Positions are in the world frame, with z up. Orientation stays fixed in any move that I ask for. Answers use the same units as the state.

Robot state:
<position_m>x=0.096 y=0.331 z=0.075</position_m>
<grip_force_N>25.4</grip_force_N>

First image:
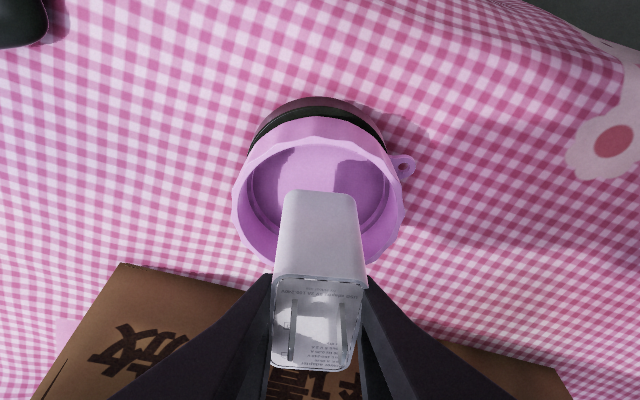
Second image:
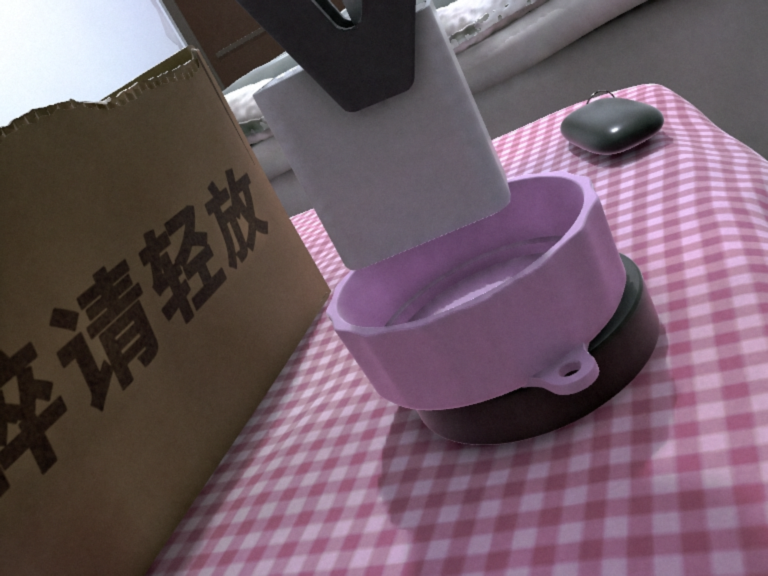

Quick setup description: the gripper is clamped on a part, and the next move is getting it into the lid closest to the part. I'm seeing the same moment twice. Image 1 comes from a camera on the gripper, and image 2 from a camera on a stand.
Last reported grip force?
25.4 N
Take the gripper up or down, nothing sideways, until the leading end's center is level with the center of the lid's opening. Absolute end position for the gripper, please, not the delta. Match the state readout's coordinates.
x=0.096 y=0.331 z=0.067
